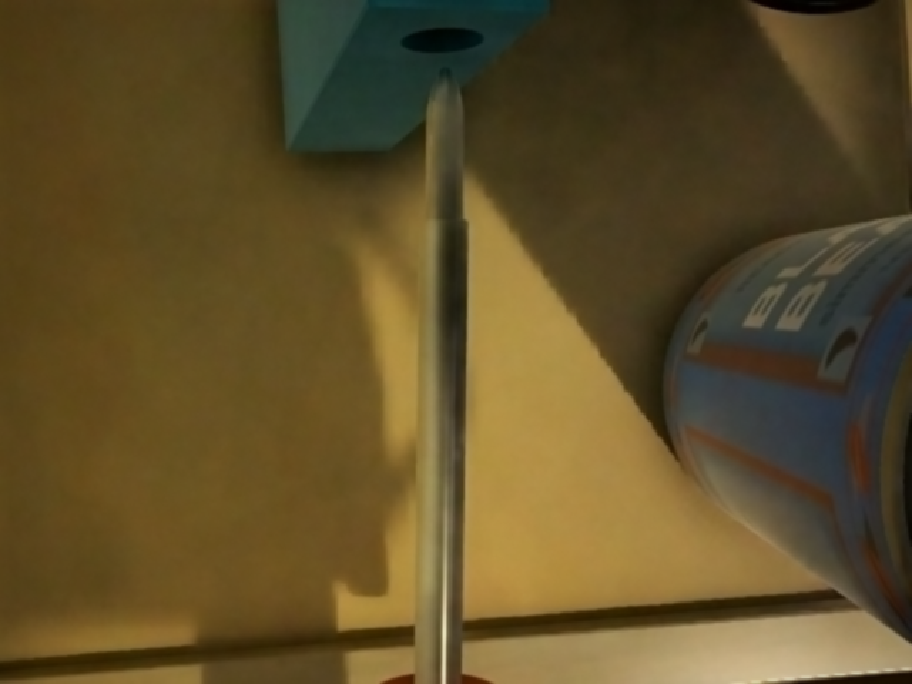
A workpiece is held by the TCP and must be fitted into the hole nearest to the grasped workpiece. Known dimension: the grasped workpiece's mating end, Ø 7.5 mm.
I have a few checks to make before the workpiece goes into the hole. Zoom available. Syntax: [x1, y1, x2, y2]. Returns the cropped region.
[280, 0, 580, 300]
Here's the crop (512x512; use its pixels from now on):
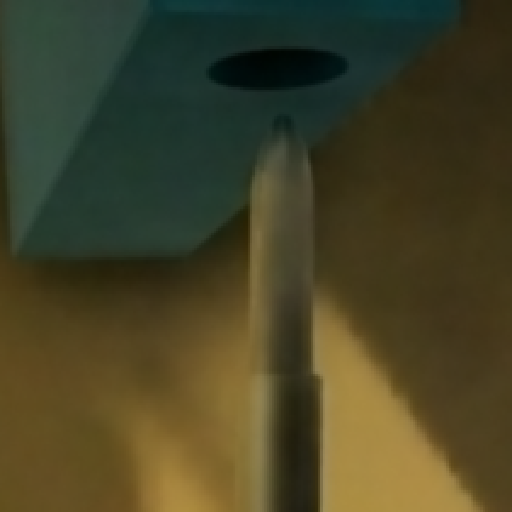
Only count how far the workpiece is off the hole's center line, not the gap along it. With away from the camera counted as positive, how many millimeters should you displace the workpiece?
-4 mm
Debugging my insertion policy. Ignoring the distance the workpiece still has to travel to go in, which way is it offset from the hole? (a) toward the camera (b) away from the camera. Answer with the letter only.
b
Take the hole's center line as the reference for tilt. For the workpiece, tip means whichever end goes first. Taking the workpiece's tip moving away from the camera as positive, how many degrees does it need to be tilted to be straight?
4°
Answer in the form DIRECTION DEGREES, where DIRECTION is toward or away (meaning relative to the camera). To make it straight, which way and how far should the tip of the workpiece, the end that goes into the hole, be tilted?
away 4
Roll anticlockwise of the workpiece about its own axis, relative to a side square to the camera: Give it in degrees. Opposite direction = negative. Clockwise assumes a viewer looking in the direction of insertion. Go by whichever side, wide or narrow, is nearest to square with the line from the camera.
-16
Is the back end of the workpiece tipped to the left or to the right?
left
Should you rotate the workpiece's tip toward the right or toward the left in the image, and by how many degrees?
Toward the left, 4°
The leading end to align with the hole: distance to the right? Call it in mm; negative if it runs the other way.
0
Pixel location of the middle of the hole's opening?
(277, 69)
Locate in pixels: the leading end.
(283, 116)
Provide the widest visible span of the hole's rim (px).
143 px
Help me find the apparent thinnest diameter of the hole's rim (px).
41 px
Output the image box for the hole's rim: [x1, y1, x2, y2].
[206, 48, 348, 90]
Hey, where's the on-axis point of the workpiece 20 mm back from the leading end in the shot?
(280, 351)
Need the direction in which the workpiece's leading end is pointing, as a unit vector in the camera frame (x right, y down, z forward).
[0.01, -0.99, -0.11]
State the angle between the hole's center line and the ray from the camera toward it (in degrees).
74°
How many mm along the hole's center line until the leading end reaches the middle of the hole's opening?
3 mm
